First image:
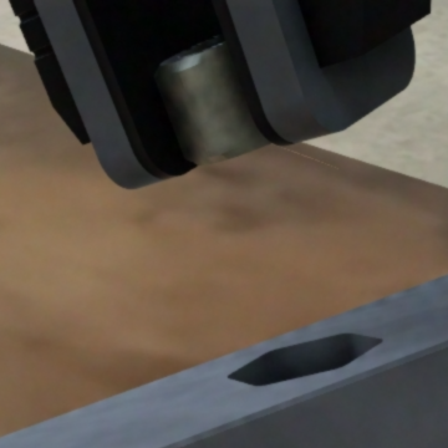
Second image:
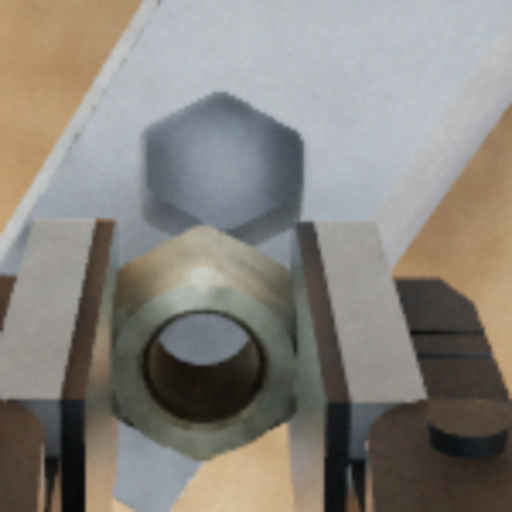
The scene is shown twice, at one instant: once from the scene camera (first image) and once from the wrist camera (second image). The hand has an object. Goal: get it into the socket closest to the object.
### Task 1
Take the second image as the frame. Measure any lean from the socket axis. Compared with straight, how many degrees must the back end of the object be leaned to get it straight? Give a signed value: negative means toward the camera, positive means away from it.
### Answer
+6°
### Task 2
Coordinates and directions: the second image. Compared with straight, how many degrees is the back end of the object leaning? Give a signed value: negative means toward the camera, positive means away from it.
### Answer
-6°
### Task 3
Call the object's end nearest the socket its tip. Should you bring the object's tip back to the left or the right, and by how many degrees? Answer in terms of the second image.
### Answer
The right, 3°
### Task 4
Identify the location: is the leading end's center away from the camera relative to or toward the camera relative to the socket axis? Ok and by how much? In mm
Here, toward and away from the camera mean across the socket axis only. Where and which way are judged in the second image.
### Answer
Away, 1.6 mm
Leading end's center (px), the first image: [260, 137]
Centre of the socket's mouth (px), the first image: [304, 358]
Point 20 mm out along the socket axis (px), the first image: [261, 181]
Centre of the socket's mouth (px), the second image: [220, 177]
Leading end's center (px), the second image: [203, 314]
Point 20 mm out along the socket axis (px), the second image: [206, 273]
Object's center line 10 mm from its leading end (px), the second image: [203, 365]
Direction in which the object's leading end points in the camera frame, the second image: [0.01, -0.27, 0.96]
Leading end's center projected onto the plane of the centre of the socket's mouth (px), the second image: [220, 193]
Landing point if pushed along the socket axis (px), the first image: [312, 353]
